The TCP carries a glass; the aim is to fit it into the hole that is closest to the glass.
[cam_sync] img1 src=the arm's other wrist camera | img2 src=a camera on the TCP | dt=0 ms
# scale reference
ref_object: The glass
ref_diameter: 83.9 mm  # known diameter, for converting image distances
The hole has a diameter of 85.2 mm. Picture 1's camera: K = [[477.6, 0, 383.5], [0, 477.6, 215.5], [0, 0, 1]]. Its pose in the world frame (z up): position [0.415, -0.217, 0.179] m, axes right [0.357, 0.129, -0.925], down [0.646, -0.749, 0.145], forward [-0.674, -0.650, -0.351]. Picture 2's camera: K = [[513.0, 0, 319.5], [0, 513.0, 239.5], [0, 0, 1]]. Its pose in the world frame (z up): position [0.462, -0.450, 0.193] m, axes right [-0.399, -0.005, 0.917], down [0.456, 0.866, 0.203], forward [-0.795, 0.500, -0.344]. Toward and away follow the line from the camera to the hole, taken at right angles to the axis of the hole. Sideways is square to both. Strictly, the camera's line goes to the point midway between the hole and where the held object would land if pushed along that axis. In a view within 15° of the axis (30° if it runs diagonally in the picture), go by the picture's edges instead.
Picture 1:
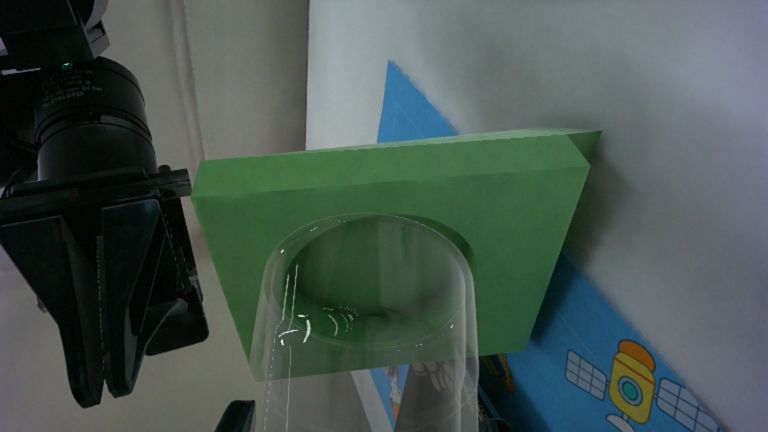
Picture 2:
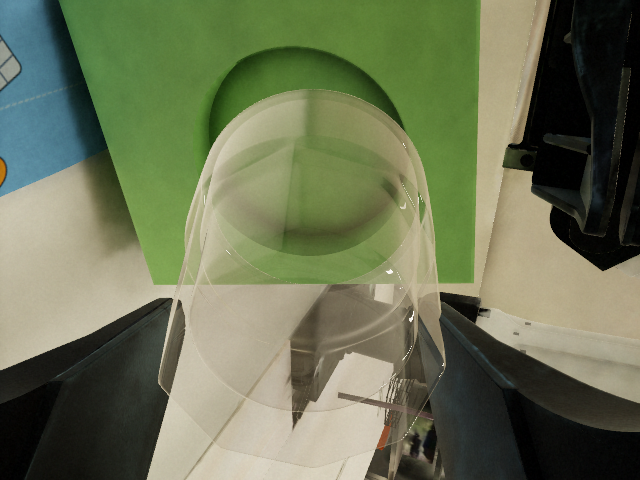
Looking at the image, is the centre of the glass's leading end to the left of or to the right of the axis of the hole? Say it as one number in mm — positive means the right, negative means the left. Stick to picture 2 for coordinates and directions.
12.0
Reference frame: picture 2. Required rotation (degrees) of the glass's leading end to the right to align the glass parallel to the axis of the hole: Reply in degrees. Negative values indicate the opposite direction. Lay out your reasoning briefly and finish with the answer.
Leading end at [314, 200]
50 mm back along its center line: [307, 274]
If it were straight, that would be at [283, 272]
The difference has a component of 23.0 px to the right
At about 3.39 px/mm, that's 23.0 / 3.39 = 6.8 mm
Its back end leans asin(6.8 / 50) = 8° that way, so its leading end points to the left
Answer: 8
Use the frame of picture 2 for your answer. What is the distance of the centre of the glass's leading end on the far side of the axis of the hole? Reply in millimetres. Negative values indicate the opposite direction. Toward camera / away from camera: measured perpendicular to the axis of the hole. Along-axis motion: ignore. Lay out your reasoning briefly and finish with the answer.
Picture 2: leading end at [314, 200], hole at [297, 162]
Picture 1: leading end at [368, 290], hole at [382, 286]
Let g be the gap along the axis, d the offset away from picture 2's camera, and s the offset to the right in picture 2
s ≈ 12.0 mm
In picture 2 it looks 9.3 mm out along the axis: 0.41 g + 0.91 d - 0.07 s = 9.3
In picture 1 it looks 0.5 mm out along the axis: 0.77 g - 0.5 d - 0.39 s = 0.5
Solving: g = 10.8 mm, d = 6.3 mm
Answer: 6.3
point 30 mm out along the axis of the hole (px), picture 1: [391, 345]
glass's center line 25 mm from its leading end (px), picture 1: [365, 342]
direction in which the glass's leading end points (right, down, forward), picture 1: [0.01, -0.65, 0.76]
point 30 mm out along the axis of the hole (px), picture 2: [279, 194]
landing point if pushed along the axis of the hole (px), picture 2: [318, 188]
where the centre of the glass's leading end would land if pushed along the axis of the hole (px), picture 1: [365, 270]
